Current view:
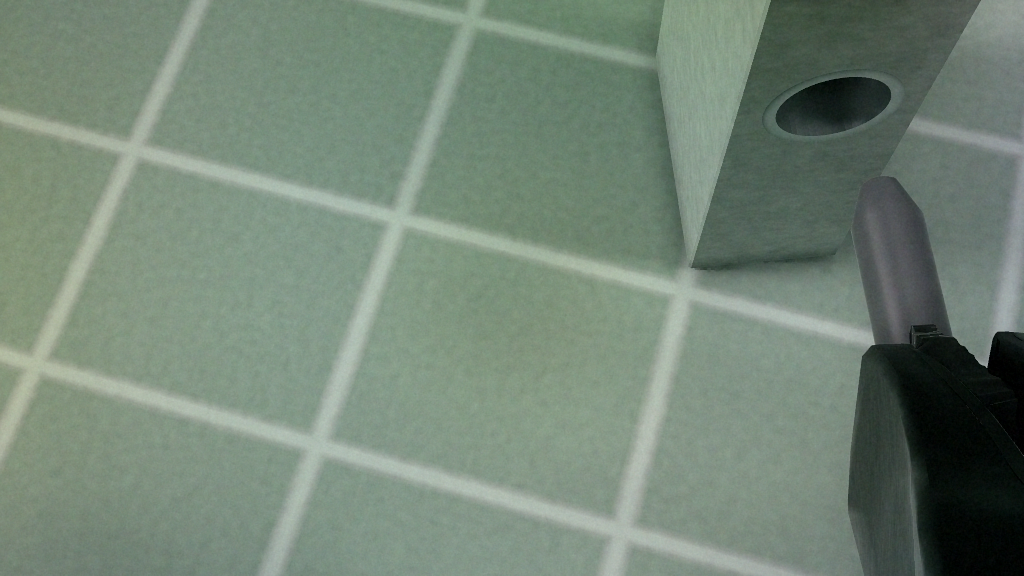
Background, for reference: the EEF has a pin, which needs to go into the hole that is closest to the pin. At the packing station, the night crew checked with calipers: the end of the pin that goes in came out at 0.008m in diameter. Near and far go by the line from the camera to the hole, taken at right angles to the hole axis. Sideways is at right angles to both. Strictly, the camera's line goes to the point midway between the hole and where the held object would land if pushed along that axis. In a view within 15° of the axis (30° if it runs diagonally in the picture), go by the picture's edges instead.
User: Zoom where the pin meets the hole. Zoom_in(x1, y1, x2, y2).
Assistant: zoom_in(524, 0, 1024, 500)
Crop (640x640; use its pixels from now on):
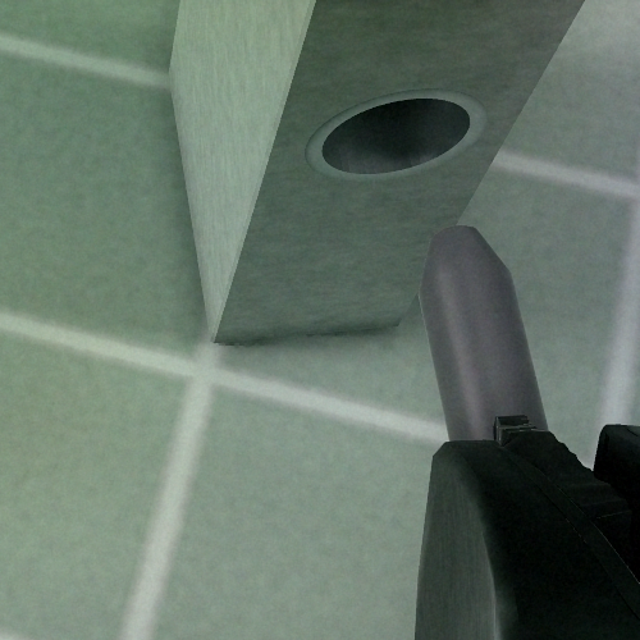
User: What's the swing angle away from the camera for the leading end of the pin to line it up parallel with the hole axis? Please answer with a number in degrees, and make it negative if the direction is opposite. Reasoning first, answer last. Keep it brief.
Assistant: If it were straight, the pin would be seen about 66° from end-on
It's seen about 67° from end-on
Its back end leans 67 - 66 = 1° away from the camera, so its leading end points towards the camera
Answer: 1
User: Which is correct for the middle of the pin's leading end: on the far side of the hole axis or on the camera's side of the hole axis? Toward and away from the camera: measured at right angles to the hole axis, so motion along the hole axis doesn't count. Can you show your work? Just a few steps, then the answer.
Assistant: Leading end at (453, 234), hole at (395, 137)
Gap along the axis ≈ 12.6 mm
Pushed straight in, it lands at (425, 112)
Its miss has a component of 17.8 px towards the camera
Scale that way ≈ 5.07 px/mm
Offset = 17.8 / 5.07 = 3.5 mm
Answer: camera's side
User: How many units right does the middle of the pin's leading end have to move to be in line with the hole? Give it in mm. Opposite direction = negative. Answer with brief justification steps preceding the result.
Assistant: Leading end at (453, 234), hole at (395, 137)
Gap along the axis ≈ 12.6 mm
Pushed straight in, it lands at (425, 112)
Its miss has a component of 34.8 px right
Scale that way ≈ 11.24 px/mm
Offset = 34.8 / 11.24 = 3.1 mm
Answer: -3.1
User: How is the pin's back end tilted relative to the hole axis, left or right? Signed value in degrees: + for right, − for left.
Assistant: 0
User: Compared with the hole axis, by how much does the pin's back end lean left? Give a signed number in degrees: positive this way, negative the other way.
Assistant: 0
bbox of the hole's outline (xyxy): [322, 98, 470, 174]
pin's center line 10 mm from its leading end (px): (476, 337)
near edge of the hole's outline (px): (386, 103)
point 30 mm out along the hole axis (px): (460, 436)
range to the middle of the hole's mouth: 15.0 cm
